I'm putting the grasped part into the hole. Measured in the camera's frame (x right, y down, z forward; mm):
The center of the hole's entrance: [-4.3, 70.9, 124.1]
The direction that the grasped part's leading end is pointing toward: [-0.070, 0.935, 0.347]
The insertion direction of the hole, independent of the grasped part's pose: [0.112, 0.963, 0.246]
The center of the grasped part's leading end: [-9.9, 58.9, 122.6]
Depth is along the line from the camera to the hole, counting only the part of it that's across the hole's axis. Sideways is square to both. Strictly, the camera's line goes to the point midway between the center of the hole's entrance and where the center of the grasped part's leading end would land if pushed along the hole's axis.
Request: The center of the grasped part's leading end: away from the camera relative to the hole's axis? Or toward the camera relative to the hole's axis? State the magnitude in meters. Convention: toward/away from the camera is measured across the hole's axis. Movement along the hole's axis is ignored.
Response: away, 0.0022 m

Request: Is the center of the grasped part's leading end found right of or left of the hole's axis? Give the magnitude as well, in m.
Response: left, 0.0040 m

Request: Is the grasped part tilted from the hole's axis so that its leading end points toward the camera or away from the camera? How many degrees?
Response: away, 8°

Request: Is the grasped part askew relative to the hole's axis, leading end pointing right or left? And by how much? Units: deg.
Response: left, 9°
